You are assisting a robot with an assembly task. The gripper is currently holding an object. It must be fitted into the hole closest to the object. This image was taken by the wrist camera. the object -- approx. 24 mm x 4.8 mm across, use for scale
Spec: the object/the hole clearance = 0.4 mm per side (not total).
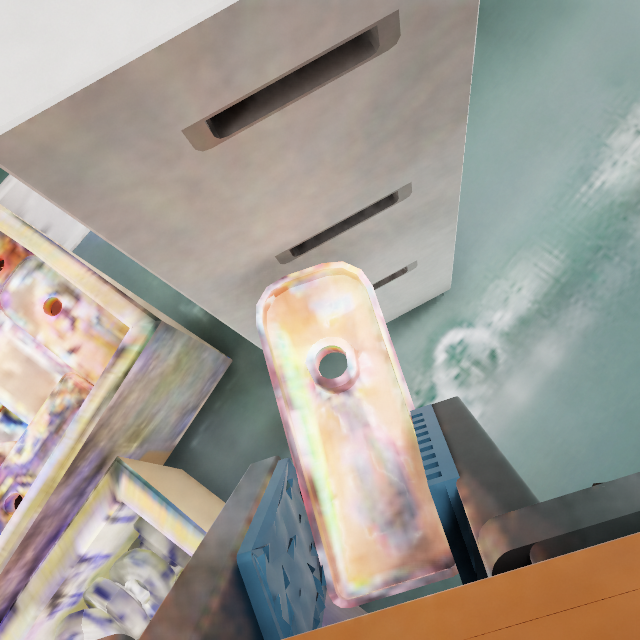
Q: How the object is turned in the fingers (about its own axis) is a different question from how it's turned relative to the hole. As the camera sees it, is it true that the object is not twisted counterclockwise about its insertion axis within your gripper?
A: Yes
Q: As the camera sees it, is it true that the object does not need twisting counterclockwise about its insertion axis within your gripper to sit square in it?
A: No
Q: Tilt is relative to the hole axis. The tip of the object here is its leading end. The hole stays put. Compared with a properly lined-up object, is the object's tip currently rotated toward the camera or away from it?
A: The tip is rotated 6° away from the camera.
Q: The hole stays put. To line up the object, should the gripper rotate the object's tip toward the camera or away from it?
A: Rotate the tip 6° toward the camera.
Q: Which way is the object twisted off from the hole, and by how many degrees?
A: Clockwise, 2°
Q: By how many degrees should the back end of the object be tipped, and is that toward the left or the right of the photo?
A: 10°, toward the right.
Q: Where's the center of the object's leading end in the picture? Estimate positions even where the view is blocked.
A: [305, 274]
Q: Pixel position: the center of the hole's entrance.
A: [344, 225]
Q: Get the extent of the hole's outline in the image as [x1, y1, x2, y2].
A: [288, 190, 399, 258]
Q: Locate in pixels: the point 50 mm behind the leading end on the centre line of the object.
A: [381, 521]
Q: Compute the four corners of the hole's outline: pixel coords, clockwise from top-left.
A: [288, 250], [397, 190], [399, 201], [294, 258]
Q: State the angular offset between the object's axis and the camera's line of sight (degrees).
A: 65°
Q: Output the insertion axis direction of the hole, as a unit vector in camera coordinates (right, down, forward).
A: [-0.45, -0.86, 0.26]
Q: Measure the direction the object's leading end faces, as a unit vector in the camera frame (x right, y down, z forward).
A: [-0.27, -0.89, 0.35]
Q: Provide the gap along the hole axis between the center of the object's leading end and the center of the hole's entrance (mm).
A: 5.6 mm
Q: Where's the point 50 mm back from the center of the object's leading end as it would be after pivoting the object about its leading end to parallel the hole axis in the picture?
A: [426, 502]
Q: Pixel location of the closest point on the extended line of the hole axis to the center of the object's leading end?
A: [357, 247]
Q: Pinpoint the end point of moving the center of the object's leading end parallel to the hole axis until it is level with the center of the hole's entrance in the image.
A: [293, 251]
